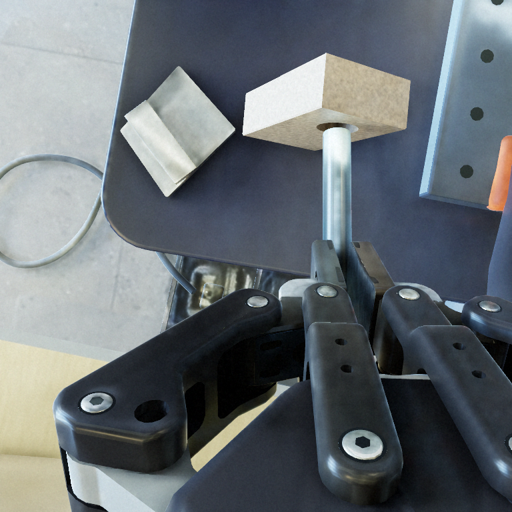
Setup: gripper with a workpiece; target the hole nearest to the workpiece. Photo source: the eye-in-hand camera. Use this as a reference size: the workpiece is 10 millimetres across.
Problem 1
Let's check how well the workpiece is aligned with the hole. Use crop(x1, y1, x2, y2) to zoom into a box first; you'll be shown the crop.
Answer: crop(260, 70, 430, 240)
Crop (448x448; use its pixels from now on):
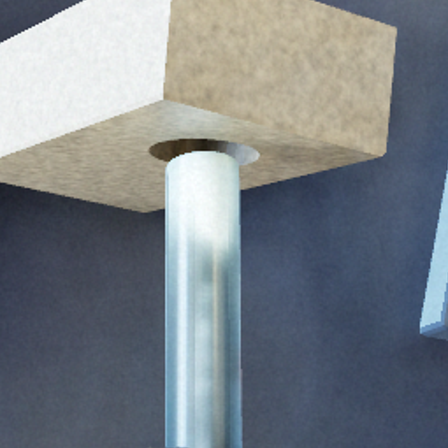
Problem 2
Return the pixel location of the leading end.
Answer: (202, 165)
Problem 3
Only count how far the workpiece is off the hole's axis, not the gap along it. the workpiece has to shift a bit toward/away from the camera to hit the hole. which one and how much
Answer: away, 5.3 mm
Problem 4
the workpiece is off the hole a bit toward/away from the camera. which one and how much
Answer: toward, 5.3 mm
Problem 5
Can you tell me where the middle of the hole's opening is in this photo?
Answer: (203, 153)
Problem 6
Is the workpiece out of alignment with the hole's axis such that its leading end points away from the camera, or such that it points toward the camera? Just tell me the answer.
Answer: Away
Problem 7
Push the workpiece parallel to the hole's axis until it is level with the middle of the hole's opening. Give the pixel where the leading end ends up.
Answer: (204, 143)
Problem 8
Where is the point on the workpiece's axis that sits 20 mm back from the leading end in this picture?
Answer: (202, 303)
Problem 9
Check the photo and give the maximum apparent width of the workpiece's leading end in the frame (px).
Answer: 73 px
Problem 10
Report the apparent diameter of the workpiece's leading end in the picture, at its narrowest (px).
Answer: 30 px
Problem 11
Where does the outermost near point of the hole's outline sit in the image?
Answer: (204, 138)
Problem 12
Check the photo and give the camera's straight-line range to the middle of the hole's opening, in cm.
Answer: 20.1 cm
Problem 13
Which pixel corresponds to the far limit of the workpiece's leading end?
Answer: (201, 180)
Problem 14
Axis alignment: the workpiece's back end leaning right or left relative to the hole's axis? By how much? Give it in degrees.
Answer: Right, 5°
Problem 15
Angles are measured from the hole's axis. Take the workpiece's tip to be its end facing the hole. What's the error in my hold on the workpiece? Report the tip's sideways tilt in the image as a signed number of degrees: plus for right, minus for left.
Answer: -5°
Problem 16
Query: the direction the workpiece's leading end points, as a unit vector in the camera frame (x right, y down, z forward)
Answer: [0.03, -0.98, 0.19]
